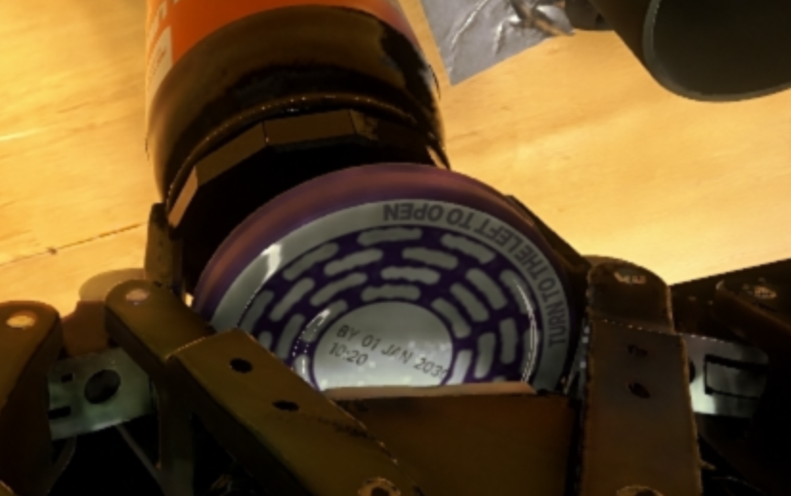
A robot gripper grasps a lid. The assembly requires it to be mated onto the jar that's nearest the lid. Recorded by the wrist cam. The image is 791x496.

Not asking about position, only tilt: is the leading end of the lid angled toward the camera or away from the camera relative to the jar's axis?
Away
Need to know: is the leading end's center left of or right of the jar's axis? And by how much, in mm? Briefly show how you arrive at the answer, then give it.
Leading end at (371, 333), jar at (316, 247)
Gap along the axis ≈ 22.6 mm
Pushed straight on, it lands at (347, 241)
Its miss has a component of 31.6 px right
Scale that way ≈ 4.94 px/mm
Offset = 31.6 / 4.94 = 6.4 mm
Answer: Right, 6.4 mm
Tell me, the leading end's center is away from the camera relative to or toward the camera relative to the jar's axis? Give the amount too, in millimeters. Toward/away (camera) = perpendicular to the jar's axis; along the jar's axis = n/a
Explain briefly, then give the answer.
Leading end at (371, 333), jar at (316, 247)
Gap along the axis ≈ 22.6 mm
Pushed straight on, it lands at (347, 241)
Its miss has a component of 0.2 px toward the camera
Scale that way ≈ 3.18 px/mm
Offset = 0.2 / 3.18 = 0.1 mm
Answer: Toward, 0.1 mm
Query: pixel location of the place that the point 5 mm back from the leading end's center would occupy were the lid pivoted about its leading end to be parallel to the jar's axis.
(377, 357)
